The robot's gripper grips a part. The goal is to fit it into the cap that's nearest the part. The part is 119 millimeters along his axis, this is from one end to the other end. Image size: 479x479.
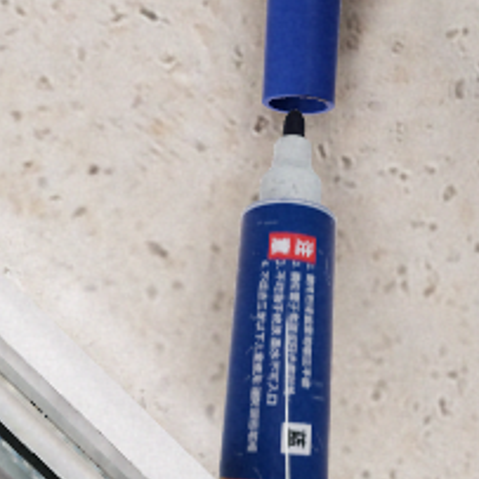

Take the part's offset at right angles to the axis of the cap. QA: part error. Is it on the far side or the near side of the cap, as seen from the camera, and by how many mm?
Near side, 6 mm

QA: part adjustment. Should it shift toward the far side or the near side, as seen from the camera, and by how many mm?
Far side, 6 mm

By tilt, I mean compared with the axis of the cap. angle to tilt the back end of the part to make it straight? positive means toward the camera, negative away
-23°
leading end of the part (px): (295, 111)
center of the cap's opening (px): (298, 105)
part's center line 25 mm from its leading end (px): (288, 226)
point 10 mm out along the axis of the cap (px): (295, 155)
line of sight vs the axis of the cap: 76 deg
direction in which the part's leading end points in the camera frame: [0.05, -0.98, 0.20]
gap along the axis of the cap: 0.3 cm
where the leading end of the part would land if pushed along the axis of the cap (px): (295, 96)
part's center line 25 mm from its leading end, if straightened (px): (288, 238)
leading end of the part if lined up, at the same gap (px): (297, 119)
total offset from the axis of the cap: 0.6 cm
